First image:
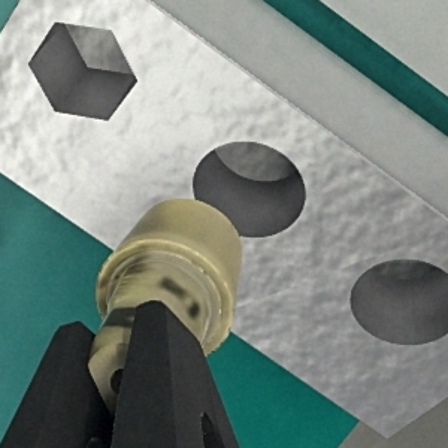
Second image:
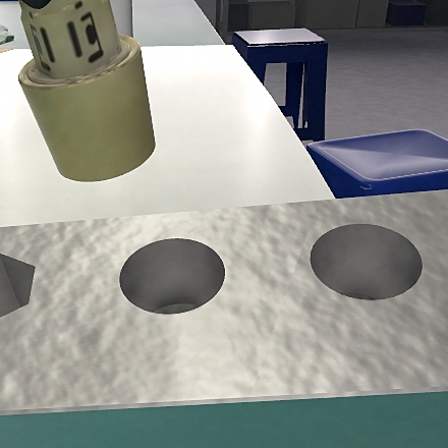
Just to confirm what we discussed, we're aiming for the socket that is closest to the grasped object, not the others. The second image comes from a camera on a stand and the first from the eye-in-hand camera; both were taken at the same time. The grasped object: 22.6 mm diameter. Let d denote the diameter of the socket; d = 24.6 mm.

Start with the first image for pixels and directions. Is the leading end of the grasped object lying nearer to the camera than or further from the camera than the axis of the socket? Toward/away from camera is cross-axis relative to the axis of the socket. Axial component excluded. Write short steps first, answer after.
The first image: leading end at (187, 248), socket at (248, 191)
The second image: leading end at (106, 155), socket at (171, 274)
Let g be the gap along the axis, d the offset away from the first image's camera, and s the offset to the right in the first image
s ≈ -8.3 mm
In the first image it looks 12.6 mm out along the axis: 0.54 g + 0.84 d + 0.04 s = 12.6
In the second image it looks 25.0 mm out along the axis: 0.69 g - 0.68 d + 0.23 s = 25.0
Solving: g = 33.2 mm, d = -5.9 mm
Answer: Nearer
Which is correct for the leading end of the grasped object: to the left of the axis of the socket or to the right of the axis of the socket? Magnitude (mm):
Left, 8.3 mm
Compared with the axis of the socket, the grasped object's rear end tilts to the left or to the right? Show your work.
Leading end at (187, 248)
10 mm back along its center line: (175, 275)
If it were straight, that would be at (176, 282)
The difference has a component of 2.7 px to the left
At about 5.94 px/mm, that's 2.7 / 5.94 = 0.5 mm
Its rear end leans asin(0.5 / 10) = 3° that way, so its leading end points to the right
Answer: Left
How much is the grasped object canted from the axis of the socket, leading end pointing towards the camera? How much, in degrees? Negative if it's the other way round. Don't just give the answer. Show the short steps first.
If it were straight, the grasped object would be seen about 38° from end-on
It's seen about 30° from end-on
Its rear end leans 38 - 30 = 8° nearer to the camera, so its leading end points further from the camera
Answer: -8
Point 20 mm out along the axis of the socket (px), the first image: (235, 244)
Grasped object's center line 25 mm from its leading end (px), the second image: (69, 28)
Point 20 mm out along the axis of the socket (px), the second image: (162, 208)
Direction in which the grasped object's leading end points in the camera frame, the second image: [0.22, 0.74, 0.64]
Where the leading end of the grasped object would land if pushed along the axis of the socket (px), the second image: (129, 270)
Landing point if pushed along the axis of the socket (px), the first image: (217, 158)
